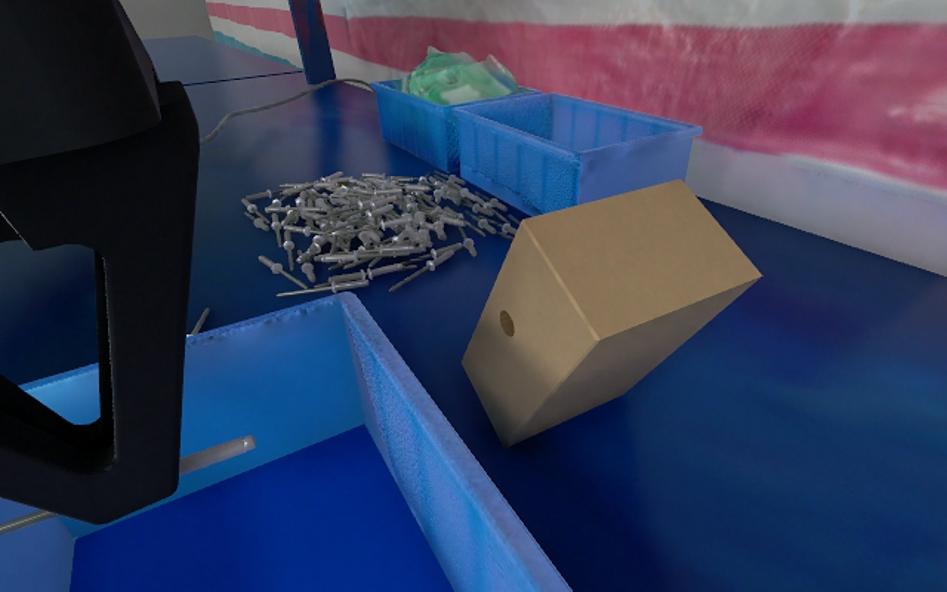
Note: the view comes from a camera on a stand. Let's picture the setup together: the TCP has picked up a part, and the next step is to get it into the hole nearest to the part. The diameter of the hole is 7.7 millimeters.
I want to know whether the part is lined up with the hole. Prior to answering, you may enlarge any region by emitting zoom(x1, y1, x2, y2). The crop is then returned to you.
zoom(100, 82, 610, 592)
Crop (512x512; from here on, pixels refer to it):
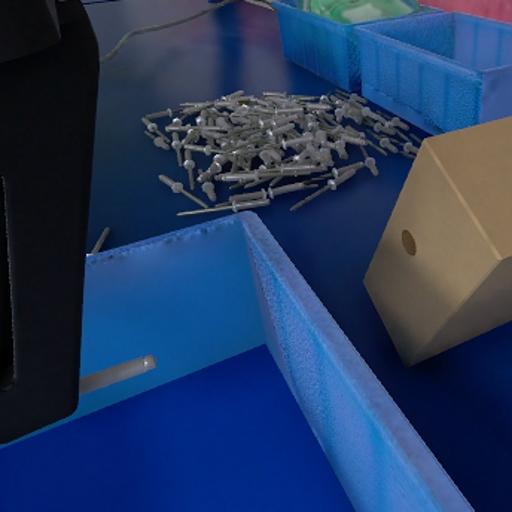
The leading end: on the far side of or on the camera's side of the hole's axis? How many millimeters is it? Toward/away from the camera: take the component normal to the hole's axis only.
camera's side, 2.8 mm
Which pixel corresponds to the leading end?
[156, 359]
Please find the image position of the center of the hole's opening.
[408, 242]
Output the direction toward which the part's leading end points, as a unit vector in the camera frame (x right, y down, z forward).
[0.88, -0.26, 0.40]
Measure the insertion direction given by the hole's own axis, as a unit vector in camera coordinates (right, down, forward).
[0.88, -0.28, 0.39]
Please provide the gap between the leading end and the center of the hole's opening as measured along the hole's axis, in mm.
67.1 mm
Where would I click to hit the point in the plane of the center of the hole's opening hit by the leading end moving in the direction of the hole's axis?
[420, 262]
